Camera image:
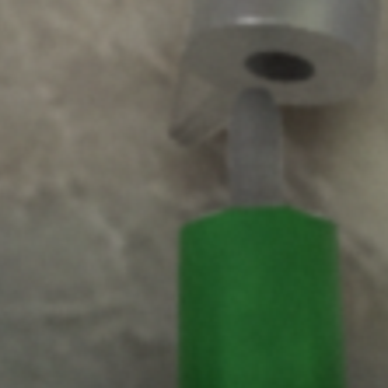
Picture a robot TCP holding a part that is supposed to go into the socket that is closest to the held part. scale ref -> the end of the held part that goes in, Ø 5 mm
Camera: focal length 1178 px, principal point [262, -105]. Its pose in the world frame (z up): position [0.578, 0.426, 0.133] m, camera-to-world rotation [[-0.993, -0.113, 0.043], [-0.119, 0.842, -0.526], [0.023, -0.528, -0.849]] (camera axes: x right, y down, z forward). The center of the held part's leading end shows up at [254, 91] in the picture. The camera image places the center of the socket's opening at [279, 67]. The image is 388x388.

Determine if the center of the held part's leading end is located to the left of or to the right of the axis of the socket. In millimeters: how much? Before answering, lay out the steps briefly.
Leading end at [254, 91], socket at [279, 67]
Gap along the axis ≈ 2.7 mm
Pushed straight in, it lands at [257, 66]
Its miss has a component of 21.9 px left
Scale that way ≈ 10.24 px/mm
Offset = 21.9 / 10.24 = 2.1 mm
Final answer: left, 2.1 mm

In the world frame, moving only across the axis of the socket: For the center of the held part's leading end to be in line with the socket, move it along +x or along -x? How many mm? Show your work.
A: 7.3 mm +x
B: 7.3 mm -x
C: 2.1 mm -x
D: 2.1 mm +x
Move right ≈ 2.1 mm, along [-1.00, 0.00, -0.02]
Move to the far side ≈ -0.5 mm, along [0.02, 0.00, -1.00]
x: 2.1 × -1.0 + -0.5 × 0.02 = -2.1 mm
Final answer: C

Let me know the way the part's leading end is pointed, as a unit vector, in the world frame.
[0.15, -0.99, -0.01]

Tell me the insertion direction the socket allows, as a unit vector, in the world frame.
[0.00, -1.00, 0.00]

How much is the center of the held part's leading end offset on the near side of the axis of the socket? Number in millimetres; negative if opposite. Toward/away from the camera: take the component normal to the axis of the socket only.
-0.5

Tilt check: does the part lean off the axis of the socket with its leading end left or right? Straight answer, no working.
left

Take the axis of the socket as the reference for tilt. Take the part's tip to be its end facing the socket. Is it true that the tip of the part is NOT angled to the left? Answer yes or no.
no

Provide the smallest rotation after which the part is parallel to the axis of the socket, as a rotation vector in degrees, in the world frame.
[0, 0, -8]
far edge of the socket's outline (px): [277, 81]
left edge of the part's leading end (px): [232, 92]
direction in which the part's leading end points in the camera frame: [-0.03, -0.85, 0.53]
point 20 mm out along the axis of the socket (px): [254, 274]
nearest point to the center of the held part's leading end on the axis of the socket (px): [276, 92]
